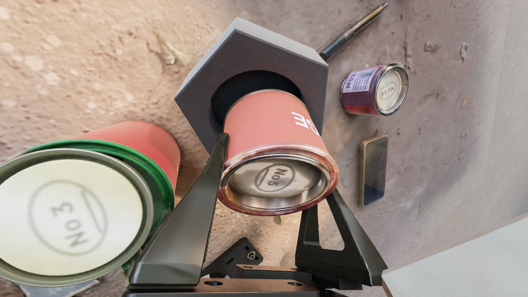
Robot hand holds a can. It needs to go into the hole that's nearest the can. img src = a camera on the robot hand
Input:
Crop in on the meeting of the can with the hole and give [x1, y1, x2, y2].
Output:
[160, 30, 390, 260]
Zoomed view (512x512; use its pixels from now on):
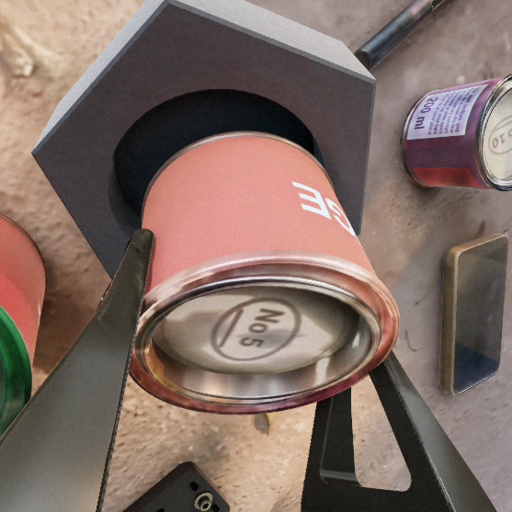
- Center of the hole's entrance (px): x=218, y=199
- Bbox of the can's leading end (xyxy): [141, 130, 334, 288]
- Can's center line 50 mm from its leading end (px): x=251, y=319
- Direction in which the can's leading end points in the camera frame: [-0.06, -0.69, 0.72]
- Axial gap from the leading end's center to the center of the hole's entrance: 2.0 mm
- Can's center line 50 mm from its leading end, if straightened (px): x=253, y=323
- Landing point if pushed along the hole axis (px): x=238, y=220
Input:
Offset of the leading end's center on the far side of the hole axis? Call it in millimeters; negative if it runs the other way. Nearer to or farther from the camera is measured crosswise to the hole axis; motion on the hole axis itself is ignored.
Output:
11.8
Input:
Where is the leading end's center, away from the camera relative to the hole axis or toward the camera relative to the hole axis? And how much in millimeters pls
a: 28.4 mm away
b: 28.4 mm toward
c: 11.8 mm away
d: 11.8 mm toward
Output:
c
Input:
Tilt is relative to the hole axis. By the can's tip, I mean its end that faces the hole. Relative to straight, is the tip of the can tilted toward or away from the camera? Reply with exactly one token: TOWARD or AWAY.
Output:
AWAY
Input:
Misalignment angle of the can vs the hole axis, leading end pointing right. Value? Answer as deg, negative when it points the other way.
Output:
1
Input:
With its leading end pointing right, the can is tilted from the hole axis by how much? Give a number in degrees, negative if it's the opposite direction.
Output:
1
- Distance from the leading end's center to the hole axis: 13.9 mm
